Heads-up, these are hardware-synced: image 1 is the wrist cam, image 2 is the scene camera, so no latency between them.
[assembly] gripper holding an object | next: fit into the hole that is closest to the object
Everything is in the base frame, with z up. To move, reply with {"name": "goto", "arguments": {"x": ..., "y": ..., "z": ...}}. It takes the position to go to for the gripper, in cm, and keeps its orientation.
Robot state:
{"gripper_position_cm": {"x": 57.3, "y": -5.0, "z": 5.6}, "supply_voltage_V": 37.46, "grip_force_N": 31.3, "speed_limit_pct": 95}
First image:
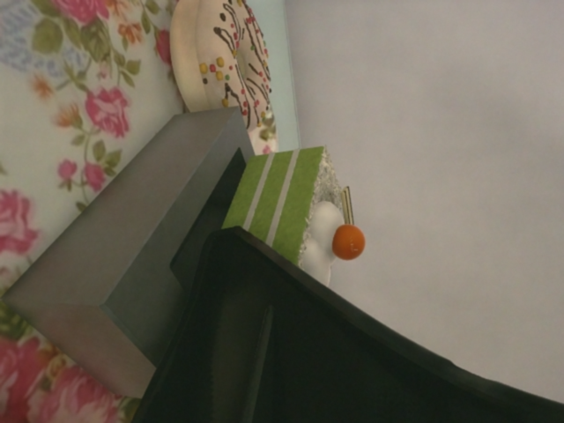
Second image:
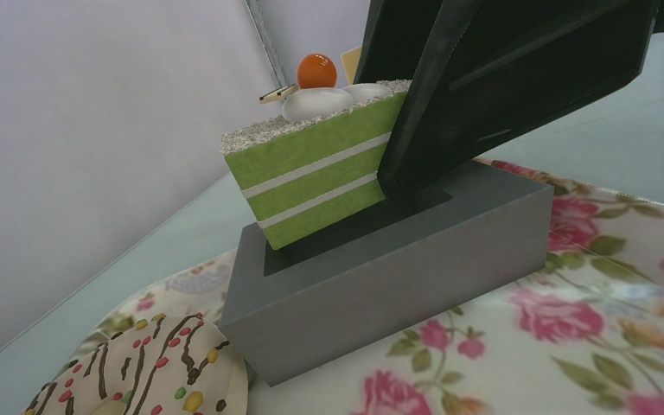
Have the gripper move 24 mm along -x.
{"name": "goto", "arguments": {"x": 54.9, "y": -5.0, "z": 5.6}}
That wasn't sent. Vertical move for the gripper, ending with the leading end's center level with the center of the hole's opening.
{"name": "goto", "arguments": {"x": 57.3, "y": -5.0, "z": 5.0}}
